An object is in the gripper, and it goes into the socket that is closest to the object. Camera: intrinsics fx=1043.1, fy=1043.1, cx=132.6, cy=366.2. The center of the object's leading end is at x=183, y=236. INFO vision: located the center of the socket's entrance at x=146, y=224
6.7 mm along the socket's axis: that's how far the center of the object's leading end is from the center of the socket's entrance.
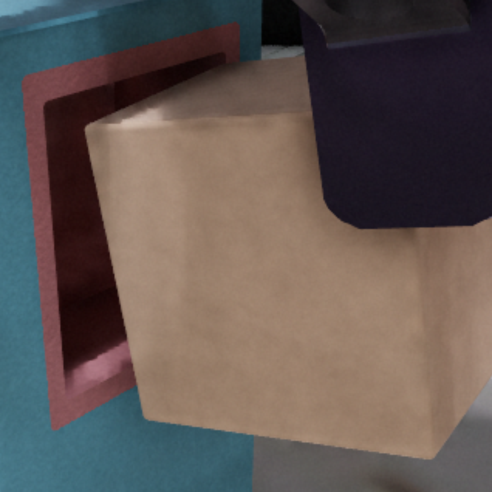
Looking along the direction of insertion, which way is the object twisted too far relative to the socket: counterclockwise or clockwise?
counterclockwise

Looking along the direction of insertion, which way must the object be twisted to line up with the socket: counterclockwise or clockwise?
clockwise

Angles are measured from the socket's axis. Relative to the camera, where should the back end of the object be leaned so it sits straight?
Toward the camera

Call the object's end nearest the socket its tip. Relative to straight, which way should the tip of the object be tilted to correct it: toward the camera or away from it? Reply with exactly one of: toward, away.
away

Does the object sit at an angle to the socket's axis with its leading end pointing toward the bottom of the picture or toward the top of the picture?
down

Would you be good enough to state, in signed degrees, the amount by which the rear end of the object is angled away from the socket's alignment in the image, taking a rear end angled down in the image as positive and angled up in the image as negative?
-12°

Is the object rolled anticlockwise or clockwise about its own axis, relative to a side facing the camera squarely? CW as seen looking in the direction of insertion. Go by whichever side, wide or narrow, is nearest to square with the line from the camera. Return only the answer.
anticlockwise

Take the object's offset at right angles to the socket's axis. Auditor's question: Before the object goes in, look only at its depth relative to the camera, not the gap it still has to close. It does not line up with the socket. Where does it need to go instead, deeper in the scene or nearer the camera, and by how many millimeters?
Nearer the camera, 2.0 mm

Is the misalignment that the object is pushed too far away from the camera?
Yes
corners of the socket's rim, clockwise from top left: x=42, y=101, x=225, y=50, x=224, y=315, x=66, y=401
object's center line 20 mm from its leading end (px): x=290, y=238
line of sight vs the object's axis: 57°
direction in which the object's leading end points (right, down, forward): [-0.81, -0.09, 0.58]
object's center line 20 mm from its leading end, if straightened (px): x=281, y=264
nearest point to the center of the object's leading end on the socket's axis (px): x=177, y=232
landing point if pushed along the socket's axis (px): x=153, y=228
